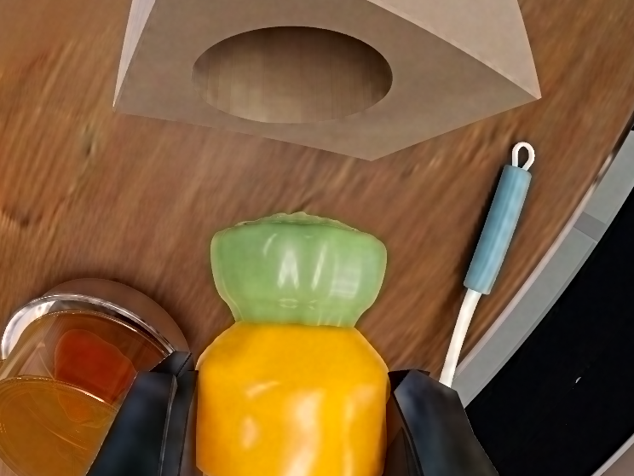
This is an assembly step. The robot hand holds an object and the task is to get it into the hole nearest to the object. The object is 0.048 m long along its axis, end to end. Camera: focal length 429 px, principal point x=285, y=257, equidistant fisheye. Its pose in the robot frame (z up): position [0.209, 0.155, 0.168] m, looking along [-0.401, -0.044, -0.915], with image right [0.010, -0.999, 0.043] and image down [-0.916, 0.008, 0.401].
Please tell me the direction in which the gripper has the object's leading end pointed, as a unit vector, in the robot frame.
[0.86, -0.09, -0.50]

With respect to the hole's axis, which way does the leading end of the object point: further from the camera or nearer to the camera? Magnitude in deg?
Further, 1°

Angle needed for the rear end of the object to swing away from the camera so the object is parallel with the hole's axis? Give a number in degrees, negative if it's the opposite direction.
1

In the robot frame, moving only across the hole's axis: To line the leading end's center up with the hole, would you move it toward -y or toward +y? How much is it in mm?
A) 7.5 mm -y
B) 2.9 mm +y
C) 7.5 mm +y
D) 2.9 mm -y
B

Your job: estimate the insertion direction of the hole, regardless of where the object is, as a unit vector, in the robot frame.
[0.87, -0.02, -0.49]

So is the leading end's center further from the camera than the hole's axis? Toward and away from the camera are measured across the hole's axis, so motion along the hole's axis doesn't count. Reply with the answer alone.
Yes

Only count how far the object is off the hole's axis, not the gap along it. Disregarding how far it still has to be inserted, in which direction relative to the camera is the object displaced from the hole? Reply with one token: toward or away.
away

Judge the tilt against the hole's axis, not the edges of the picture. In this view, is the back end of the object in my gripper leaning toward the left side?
Yes

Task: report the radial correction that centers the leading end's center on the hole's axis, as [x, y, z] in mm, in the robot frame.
[3.3, 2.9, 5.8]
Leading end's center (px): x=304, y=218
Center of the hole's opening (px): x=291, y=84
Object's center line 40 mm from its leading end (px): x=288, y=427
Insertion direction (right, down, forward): [0.01, -1.00, 0.10]
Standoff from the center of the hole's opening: 24.7 mm
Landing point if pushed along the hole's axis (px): x=303, y=100
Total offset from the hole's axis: 7.3 mm
